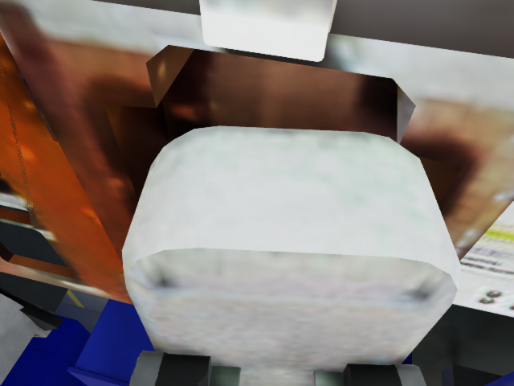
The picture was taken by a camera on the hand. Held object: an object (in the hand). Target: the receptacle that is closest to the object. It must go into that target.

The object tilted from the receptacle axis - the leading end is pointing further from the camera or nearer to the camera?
further
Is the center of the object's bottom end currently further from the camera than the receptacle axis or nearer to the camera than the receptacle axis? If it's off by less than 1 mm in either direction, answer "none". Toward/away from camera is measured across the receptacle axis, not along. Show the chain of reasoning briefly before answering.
Leading end at [278, 241], receptacle at [268, 189]
Gap along the axis ≈ 17.4 mm
Pushed straight in, it lands at [290, 192]
Its miss has a component of 3.1 px nearer to the camera
Scale that way ≈ 2.15 px/mm
Offset = 3.1 / 2.15 = 1.4 mm
So: nearer
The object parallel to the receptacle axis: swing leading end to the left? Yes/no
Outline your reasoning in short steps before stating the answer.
Leading end at [278, 241]
30 mm back along its center line: [278, 358]
If it were straight, that would be at [251, 357]
The difference has a component of 26.0 px to the right
At about 4.72 px/mm, that's 26.0 / 4.72 = 5.5 mm
Its rear end leans asin(5.5 / 30) = 11° that way, so its leading end points to the left
So: no
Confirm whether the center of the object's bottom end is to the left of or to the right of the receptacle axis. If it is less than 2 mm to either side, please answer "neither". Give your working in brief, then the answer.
Leading end at [278, 241], receptacle at [268, 189]
Gap along the axis ≈ 17.4 mm
Pushed straight in, it lands at [290, 192]
Its miss has a component of 21.8 px to the right
Scale that way ≈ 3.39 px/mm
Offset = 21.8 / 3.39 = 6.4 mm
So: right
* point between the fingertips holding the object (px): [276, 368]
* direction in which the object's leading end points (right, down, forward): [0.04, -0.73, 0.68]
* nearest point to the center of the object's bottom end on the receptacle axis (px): [254, 238]
